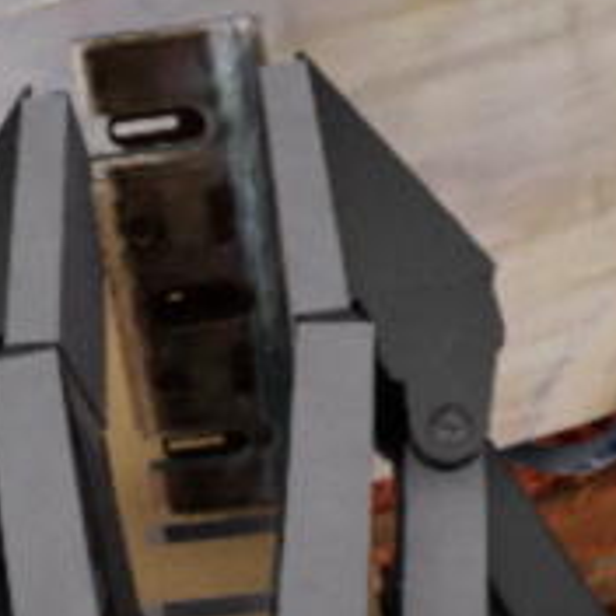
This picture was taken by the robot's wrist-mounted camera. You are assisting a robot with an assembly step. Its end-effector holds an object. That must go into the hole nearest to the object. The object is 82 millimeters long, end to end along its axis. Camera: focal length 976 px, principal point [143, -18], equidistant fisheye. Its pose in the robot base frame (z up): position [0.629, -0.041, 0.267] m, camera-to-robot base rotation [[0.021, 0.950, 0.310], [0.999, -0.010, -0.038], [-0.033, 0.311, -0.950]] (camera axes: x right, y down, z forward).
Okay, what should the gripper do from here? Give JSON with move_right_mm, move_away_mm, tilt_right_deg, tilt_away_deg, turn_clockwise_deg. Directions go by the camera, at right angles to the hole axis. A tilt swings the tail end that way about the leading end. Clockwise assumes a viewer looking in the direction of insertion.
{"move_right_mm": 0.2, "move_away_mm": 2.9, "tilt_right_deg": -1, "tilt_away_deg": -10, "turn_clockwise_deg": 0}
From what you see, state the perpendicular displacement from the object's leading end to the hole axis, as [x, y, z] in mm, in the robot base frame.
[0.0, 0.0, -2.9]
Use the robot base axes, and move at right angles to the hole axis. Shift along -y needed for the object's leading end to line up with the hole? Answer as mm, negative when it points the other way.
0.0
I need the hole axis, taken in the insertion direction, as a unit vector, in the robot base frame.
[0.99, 0.13, 0.00]
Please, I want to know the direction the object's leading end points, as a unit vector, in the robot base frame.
[0.98, 0.13, 0.17]
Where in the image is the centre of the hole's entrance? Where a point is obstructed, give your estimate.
[242, 526]
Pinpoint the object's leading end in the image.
[238, 507]
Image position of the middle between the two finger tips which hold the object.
[177, 146]
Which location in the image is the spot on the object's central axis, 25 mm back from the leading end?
[220, 384]
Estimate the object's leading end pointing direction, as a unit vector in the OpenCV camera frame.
[0.15, 0.98, 0.13]
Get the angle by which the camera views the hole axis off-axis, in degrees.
40
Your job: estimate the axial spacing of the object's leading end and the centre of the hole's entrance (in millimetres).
8.8
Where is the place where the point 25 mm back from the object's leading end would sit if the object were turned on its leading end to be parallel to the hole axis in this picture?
[221, 401]
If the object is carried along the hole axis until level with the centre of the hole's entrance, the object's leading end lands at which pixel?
[243, 539]
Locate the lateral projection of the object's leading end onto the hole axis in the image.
[237, 494]
